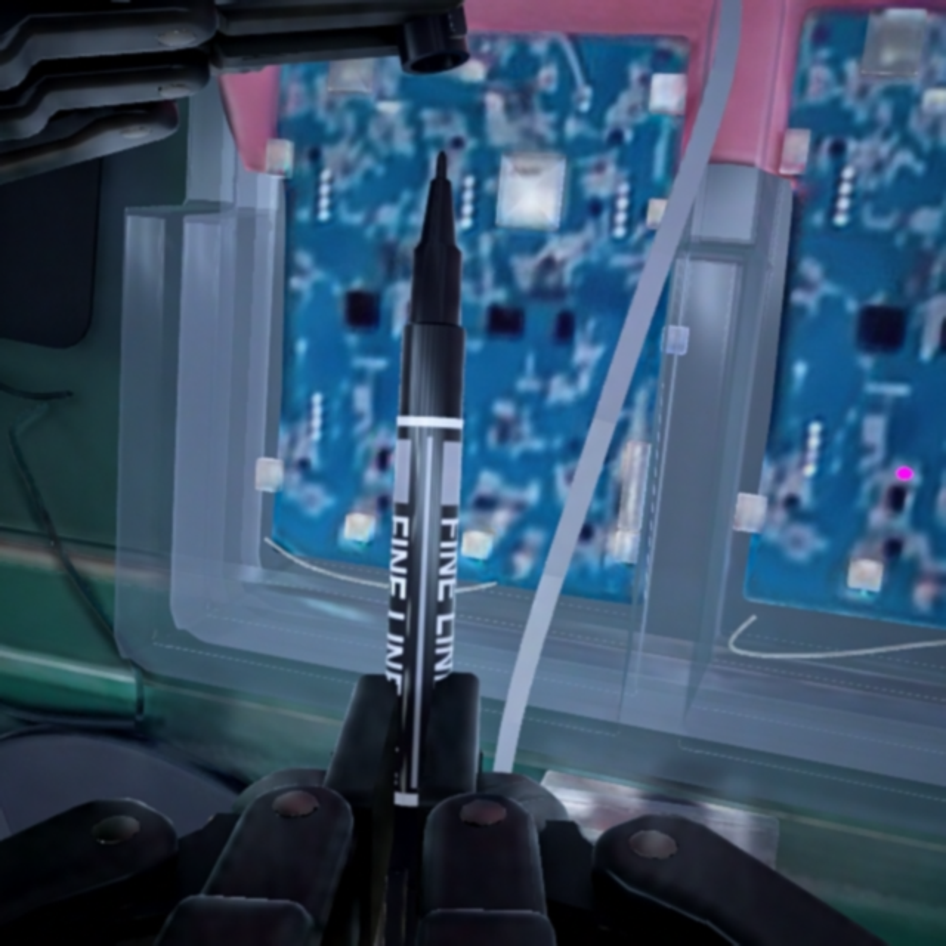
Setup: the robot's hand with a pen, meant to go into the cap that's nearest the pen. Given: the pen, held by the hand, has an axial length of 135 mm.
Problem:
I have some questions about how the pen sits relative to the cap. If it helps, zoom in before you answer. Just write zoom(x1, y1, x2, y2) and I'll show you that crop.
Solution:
zoom(230, 0, 640, 410)
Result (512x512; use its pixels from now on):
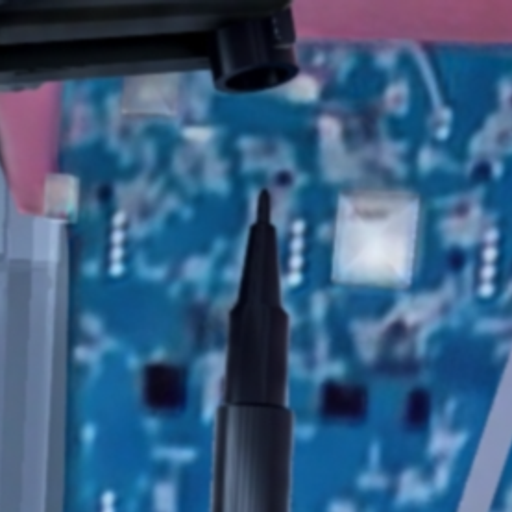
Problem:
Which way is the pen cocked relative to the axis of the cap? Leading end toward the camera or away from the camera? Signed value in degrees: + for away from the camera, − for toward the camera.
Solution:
4
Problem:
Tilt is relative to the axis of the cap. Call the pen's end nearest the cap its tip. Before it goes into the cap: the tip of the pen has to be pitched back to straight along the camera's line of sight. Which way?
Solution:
Toward the lens
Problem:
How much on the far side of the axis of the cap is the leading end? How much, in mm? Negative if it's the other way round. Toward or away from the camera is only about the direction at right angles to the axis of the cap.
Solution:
-8.8
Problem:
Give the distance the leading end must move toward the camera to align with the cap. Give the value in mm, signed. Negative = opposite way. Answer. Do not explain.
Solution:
-8.8
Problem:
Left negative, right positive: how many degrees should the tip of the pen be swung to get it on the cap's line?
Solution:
-12°
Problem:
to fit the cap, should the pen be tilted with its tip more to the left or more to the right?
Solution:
left
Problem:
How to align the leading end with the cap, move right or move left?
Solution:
right
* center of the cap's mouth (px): (256, 77)
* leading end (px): (264, 189)
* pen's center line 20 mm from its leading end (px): (257, 356)
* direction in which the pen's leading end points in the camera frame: [0.05, -1.00, -0.02]
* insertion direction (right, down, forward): [-0.16, -0.98, -0.08]
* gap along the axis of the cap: 15.7 mm
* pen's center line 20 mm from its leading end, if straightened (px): (291, 356)
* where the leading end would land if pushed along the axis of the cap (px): (243, 56)
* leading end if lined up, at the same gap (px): (276, 203)
